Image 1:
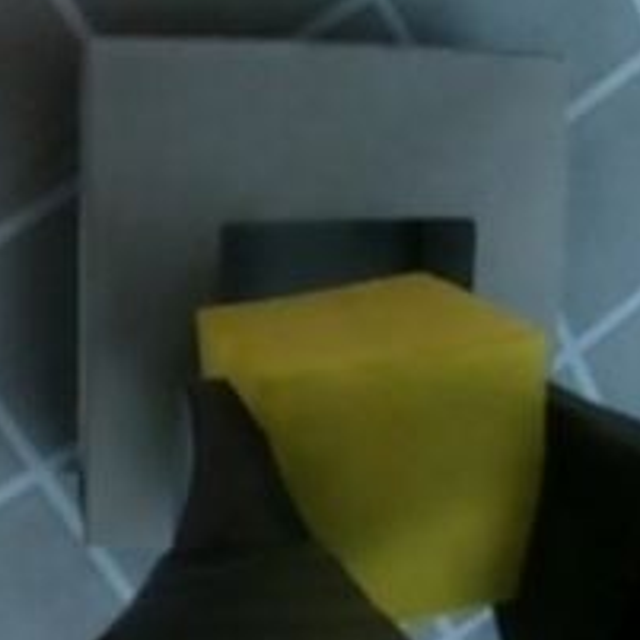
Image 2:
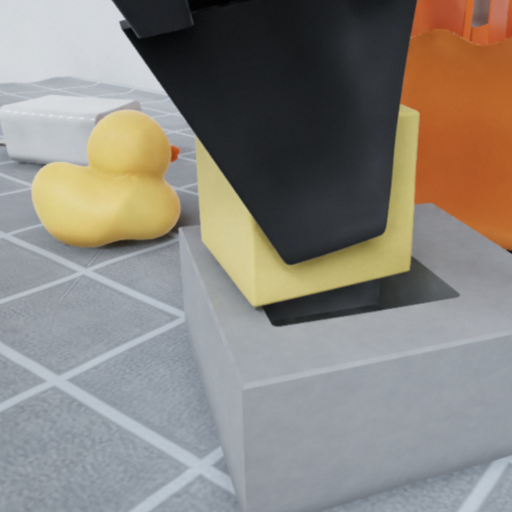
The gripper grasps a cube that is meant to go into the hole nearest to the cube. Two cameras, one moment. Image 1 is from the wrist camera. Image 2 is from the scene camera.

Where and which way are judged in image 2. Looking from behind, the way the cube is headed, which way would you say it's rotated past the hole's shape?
Counterclockwise.
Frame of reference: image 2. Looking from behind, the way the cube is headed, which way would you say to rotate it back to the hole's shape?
Clockwise.
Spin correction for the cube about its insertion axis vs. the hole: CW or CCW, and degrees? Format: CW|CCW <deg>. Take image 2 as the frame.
CW 6.6
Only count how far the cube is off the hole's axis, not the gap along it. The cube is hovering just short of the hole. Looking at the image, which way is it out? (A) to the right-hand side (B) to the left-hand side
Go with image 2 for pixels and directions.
B
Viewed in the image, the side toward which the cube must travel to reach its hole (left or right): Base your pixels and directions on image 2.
Right
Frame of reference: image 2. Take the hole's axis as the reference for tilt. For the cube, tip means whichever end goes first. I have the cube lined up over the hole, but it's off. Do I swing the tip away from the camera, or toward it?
Toward the camera.
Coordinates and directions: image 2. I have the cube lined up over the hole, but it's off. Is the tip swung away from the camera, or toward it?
Away from the camera.
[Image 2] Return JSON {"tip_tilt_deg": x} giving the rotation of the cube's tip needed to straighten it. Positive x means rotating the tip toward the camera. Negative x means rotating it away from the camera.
{"tip_tilt_deg": 2.2}
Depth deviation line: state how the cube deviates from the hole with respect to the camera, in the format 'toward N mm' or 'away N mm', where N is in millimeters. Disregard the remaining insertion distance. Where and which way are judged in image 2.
away 1.9 mm
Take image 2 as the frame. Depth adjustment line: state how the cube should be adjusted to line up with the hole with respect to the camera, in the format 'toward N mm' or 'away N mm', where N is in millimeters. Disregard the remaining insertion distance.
toward 1.9 mm
